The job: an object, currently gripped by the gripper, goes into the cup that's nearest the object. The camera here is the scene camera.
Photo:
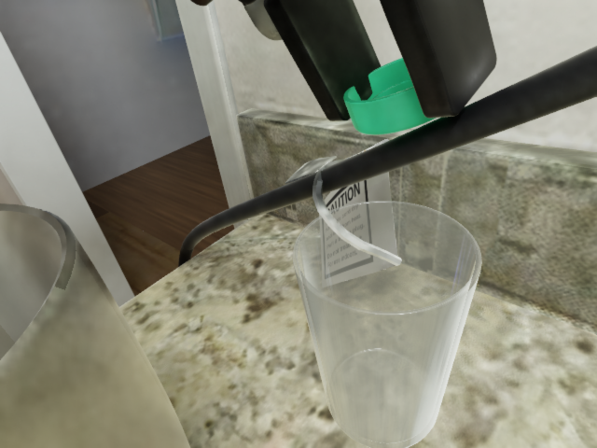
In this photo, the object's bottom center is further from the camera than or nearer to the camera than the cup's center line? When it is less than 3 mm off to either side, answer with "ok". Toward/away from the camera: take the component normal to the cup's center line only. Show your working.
Bottom at (407, 107), cup at (382, 246)
Gap along the axis ≈ 35.2 mm
Pushed straight in, it lands at (402, 216)
Its miss has a component of 29.7 px further from the camera
Scale that way ≈ 1.87 px/mm
Offset = 29.7 / 1.87 = 15.9 mm
So: further
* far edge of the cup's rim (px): (384, 202)
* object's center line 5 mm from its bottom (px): (403, 90)
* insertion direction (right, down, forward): [0.12, 0.83, 0.55]
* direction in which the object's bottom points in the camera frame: [0.41, 0.77, 0.50]
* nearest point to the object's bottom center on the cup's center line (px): (383, 129)
